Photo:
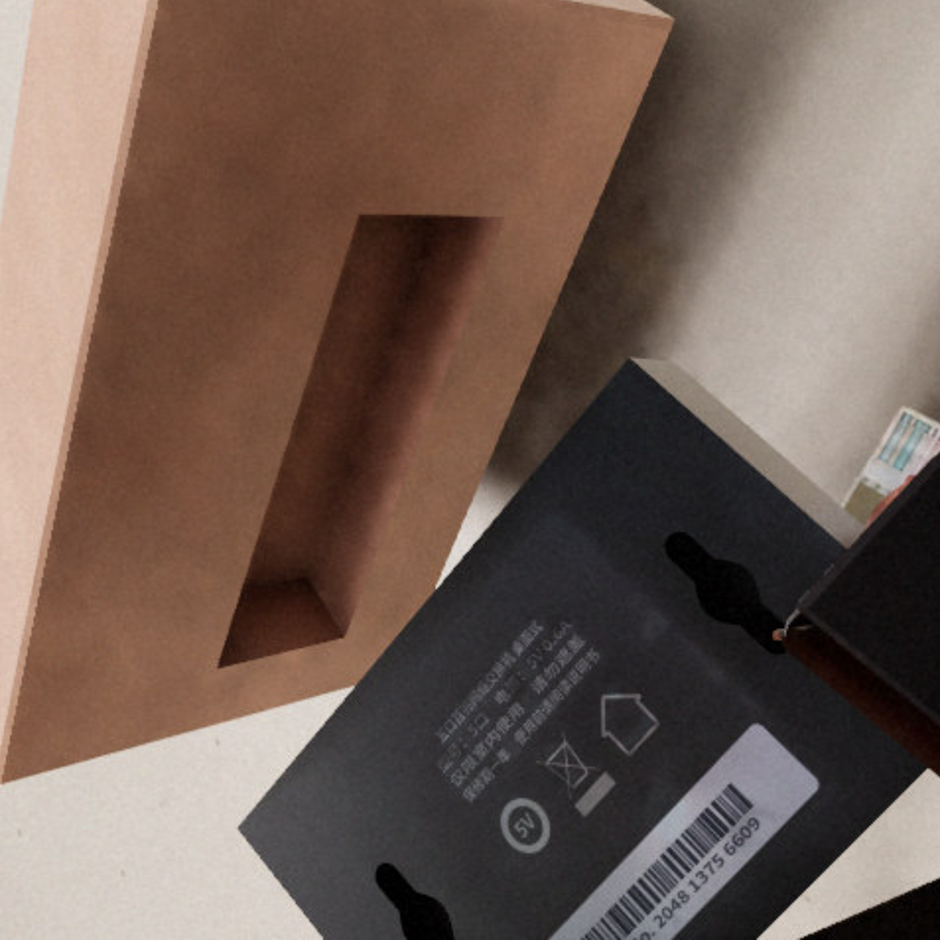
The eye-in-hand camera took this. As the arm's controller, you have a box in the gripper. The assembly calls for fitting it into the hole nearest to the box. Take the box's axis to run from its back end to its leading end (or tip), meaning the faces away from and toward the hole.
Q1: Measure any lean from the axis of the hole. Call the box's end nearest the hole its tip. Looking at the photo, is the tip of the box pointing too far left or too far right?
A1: It's pointing too far left.

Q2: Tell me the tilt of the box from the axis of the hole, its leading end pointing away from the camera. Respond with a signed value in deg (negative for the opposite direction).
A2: -19

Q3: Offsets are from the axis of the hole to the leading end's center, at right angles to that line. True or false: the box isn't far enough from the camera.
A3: False

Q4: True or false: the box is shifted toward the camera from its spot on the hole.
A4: False

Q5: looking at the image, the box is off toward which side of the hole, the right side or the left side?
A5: the right side

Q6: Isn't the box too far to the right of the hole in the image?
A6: Yes

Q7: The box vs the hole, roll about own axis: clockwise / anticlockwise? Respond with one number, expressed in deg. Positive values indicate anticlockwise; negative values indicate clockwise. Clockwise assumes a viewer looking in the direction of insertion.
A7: -22

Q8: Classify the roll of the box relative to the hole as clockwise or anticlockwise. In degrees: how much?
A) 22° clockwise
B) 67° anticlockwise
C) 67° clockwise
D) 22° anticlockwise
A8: A
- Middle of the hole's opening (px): [350, 458]
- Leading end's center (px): [458, 592]
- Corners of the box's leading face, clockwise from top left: [629, 357], [674, 361], [325, 775], [236, 828]
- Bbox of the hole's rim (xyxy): [216, 214, 505, 669]
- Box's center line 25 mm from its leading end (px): [594, 734]
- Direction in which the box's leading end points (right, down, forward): [-0.69, -0.64, 0.34]
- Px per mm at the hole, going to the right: 6.8
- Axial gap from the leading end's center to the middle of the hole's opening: 28 mm
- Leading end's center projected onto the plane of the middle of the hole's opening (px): [363, 460]
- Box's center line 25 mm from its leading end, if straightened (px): [566, 741]
